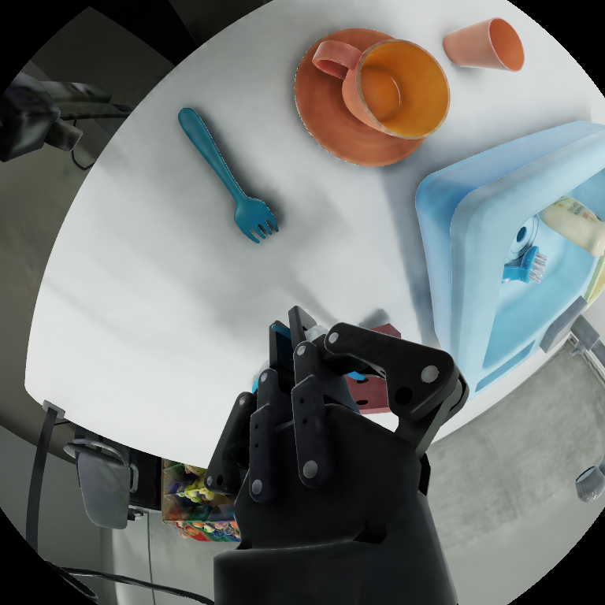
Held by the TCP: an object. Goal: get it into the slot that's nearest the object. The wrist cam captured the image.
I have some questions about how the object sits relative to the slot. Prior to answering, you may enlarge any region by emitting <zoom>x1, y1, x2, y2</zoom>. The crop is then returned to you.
<zoom>310, 330, 410, 430</zoom>
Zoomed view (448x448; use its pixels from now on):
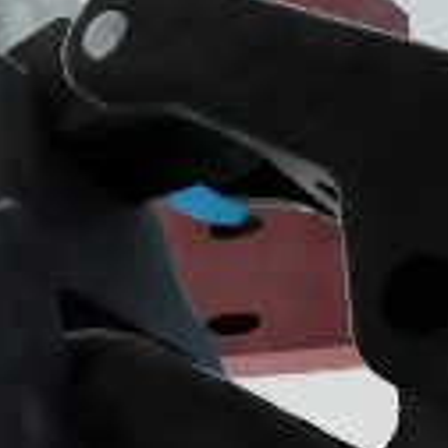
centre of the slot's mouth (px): [236, 226]
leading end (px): [233, 219]
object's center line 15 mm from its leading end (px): [196, 196]
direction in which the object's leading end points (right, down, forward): [0.63, 0.51, 0.59]
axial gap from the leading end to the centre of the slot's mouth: 10 mm
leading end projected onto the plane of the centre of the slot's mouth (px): [259, 231]
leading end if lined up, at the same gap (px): [209, 215]
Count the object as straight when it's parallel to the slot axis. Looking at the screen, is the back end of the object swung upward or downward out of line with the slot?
upward
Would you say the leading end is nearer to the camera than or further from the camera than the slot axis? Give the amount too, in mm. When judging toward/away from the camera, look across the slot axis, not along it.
nearer, 6 mm
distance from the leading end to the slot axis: 6 mm
